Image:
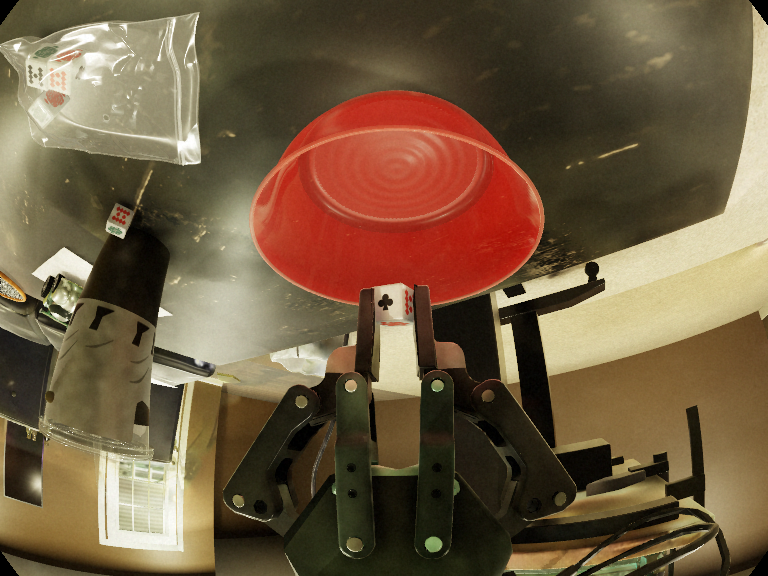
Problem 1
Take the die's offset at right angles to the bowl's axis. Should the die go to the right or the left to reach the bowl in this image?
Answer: The right
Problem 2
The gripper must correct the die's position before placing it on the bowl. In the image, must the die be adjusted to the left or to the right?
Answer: To the right
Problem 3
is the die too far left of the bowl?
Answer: yes
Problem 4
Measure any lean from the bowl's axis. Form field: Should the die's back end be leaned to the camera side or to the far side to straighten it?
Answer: The back end should be leaned 10° to the camera side.
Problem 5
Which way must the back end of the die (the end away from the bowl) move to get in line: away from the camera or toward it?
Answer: Toward it
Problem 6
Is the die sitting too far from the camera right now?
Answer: Yes
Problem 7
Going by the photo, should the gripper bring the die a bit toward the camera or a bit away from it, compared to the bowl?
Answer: A bit toward the camera, 20 mm.
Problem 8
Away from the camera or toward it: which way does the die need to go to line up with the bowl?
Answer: toward
